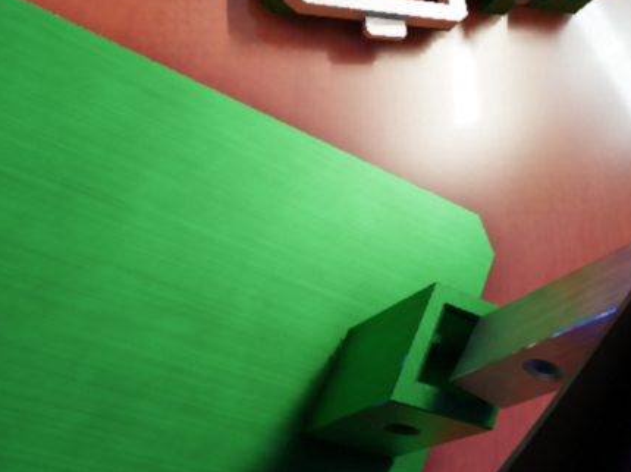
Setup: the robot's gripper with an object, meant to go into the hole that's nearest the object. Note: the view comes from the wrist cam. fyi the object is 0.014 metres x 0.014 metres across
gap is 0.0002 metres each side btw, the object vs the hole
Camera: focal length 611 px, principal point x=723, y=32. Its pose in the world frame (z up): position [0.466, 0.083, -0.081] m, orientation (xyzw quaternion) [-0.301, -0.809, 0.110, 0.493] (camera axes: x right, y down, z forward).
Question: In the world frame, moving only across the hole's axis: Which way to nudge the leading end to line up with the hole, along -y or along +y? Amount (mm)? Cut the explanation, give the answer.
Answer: -y, 4.9 mm

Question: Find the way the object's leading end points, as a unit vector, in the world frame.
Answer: [0.01, 0.02, -1.00]

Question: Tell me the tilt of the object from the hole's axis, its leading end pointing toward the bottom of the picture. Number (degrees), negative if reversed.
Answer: 1

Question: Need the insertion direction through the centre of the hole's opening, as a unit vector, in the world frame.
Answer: [0.00, 0.00, -1.00]

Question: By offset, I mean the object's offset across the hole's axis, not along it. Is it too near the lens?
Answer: No

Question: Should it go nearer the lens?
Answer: Yes

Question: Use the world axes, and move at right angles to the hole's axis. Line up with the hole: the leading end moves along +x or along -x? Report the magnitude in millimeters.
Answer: +x, 1.1 mm

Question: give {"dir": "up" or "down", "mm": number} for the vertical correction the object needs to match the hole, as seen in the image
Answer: {"dir": "up", "mm": 3.7}

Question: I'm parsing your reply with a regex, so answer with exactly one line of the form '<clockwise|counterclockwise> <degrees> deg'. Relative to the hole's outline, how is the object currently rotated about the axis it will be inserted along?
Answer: clockwise 9 deg

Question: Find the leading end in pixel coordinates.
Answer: x=484, y=364

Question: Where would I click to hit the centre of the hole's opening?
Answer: x=464, y=353

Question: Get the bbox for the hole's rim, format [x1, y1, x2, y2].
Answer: [416, 305, 505, 403]

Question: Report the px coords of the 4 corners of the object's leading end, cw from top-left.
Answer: x=475, y=322, x=520, y=349, x=495, y=409, x=445, y=381

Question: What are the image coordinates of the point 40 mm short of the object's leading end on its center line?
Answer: x=597, y=317

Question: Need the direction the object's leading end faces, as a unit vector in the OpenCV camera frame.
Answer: [-0.72, 0.49, 0.49]

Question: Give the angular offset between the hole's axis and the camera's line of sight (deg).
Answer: 30°

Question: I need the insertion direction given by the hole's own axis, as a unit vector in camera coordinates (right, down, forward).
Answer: [-0.73, 0.47, 0.49]

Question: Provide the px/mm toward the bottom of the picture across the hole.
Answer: 4.9

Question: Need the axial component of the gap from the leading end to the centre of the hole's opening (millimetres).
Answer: 1.3 mm

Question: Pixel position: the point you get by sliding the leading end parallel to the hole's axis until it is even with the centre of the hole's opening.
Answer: x=481, y=366

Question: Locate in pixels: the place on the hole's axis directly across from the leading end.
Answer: x=467, y=352
